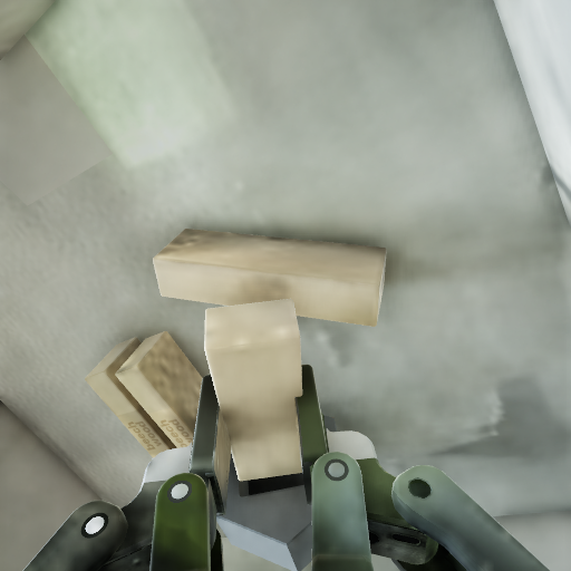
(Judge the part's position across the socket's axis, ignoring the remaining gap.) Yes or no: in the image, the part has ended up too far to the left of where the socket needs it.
Yes
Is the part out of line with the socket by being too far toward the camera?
No
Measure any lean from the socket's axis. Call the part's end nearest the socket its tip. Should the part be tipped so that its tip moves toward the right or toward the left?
Its tip should move toward the right.
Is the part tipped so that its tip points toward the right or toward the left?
Its tip points toward the left.
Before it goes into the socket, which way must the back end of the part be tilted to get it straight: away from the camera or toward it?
The back end must be tilted 2° away from the camera.
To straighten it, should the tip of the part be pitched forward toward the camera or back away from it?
The tip should be pitched forward toward the camera.
